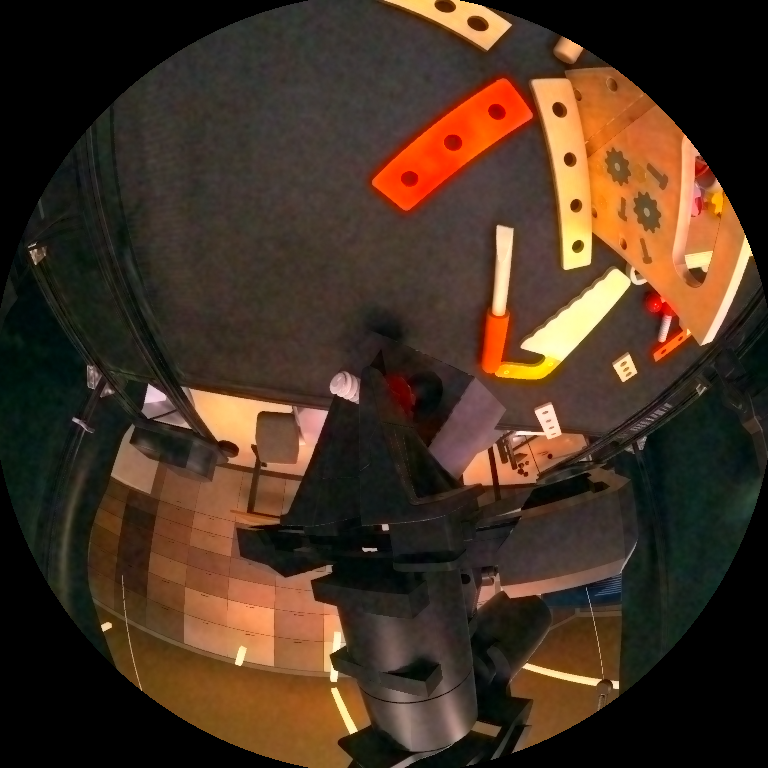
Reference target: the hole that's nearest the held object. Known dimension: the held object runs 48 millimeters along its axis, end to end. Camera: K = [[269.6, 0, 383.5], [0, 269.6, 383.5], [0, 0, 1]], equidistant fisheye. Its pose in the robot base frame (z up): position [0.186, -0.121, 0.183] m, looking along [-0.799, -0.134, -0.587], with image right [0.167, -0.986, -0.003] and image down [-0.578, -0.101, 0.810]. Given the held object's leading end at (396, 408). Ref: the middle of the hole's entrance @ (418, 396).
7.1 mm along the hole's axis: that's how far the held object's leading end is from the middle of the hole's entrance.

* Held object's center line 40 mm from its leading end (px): (350, 387)
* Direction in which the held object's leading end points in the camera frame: [0.59, 0.32, 0.74]
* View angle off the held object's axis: 37 degrees
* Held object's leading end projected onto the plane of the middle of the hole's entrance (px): (404, 413)
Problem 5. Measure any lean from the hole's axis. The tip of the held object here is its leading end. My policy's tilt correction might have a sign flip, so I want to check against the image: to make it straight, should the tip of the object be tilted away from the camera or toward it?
The tip should be tilted toward the camera.
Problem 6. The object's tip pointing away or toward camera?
away
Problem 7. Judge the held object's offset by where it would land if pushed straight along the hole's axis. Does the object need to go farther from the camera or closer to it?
Closer to the camera, by 2.2 mm.
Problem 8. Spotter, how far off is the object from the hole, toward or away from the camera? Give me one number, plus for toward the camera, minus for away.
-2.2 mm
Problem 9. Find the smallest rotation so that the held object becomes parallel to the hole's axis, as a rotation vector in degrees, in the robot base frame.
[-8, 6, 7]
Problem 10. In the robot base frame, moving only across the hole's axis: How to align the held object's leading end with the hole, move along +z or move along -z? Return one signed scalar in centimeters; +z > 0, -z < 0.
-0.72
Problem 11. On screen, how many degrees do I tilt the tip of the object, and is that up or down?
2°, down
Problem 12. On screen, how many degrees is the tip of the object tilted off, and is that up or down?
2°, up
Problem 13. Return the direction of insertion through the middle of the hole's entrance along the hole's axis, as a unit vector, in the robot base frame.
[-0.61, -0.80, 0.00]
